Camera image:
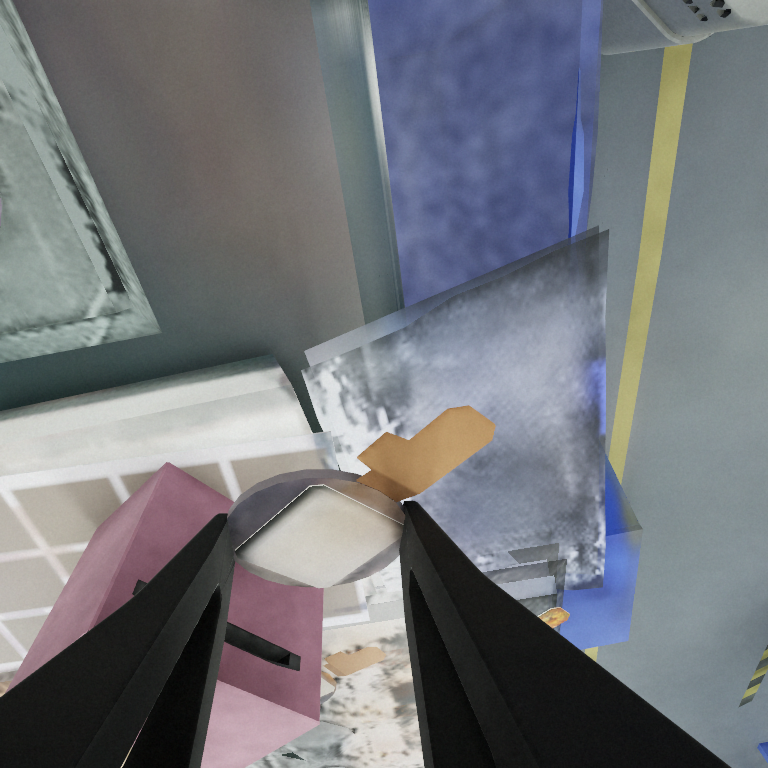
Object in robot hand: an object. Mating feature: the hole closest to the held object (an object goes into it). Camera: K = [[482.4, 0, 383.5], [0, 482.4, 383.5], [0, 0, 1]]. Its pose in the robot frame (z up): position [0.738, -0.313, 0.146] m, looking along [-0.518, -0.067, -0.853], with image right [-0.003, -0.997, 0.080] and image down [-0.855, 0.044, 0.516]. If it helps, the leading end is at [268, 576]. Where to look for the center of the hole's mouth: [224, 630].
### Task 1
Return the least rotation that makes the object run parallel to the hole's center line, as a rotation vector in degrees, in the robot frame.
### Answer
[5, 5, -7]
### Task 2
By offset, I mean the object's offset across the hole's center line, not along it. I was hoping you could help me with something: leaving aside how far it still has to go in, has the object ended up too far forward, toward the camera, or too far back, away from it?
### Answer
back
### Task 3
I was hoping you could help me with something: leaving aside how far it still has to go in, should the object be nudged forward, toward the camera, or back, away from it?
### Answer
forward
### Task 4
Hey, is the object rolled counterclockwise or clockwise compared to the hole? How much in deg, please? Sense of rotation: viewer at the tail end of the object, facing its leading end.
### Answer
5.2° counterclockwise
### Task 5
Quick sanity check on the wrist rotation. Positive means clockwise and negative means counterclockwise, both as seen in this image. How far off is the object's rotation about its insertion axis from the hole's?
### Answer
-5.2°
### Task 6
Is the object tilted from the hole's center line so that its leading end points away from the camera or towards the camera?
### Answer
away
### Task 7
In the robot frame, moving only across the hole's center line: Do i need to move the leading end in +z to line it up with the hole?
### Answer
yes
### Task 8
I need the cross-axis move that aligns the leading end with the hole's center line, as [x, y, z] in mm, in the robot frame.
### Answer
[-0.7, -0.7, 5.8]
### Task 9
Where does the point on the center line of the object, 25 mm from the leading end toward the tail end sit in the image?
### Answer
[329, 527]
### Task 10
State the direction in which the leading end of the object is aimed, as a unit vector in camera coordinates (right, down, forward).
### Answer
[-0.65, 0.61, 0.45]
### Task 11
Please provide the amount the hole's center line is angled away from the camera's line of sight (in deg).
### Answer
42.9
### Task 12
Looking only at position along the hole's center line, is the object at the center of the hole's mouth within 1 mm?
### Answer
no
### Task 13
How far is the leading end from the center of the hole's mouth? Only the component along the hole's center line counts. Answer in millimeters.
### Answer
16.8 mm
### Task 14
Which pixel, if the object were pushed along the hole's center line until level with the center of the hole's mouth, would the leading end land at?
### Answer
[226, 608]
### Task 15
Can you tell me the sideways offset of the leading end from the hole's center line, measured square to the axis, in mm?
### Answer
5.9
